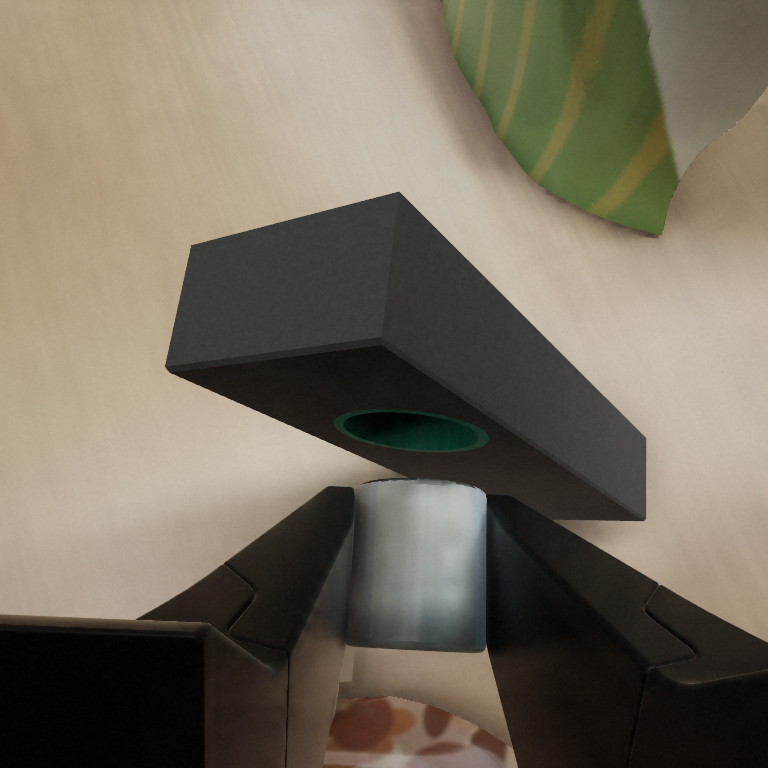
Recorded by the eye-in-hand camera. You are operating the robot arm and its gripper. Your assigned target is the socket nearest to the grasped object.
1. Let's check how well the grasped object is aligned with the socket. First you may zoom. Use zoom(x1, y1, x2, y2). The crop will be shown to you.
zoom(230, 290, 600, 660)
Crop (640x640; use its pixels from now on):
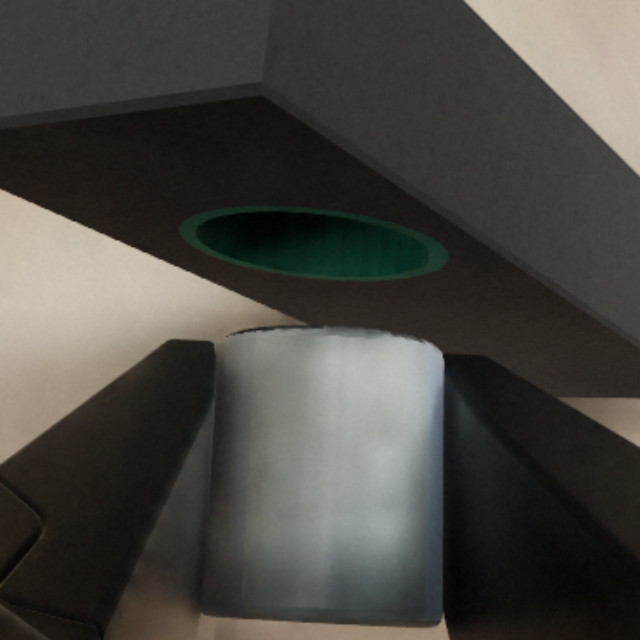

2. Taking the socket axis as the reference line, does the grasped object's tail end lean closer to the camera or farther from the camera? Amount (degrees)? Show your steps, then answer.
If it were straight, the grasped object would be seen about 79° from end-on
It's seen about 79° from end-on
Its tail end leans 79 - 79 = 0°
So: 0°
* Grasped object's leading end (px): (328, 346)
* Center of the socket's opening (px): (312, 246)
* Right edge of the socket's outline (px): (431, 259)
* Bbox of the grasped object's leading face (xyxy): [213, 322, 444, 367]
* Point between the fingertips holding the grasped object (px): (301, 407)
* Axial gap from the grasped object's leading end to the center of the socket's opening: 8.3 mm
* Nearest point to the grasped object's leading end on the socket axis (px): (302, 343)
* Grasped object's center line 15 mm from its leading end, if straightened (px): (309, 534)
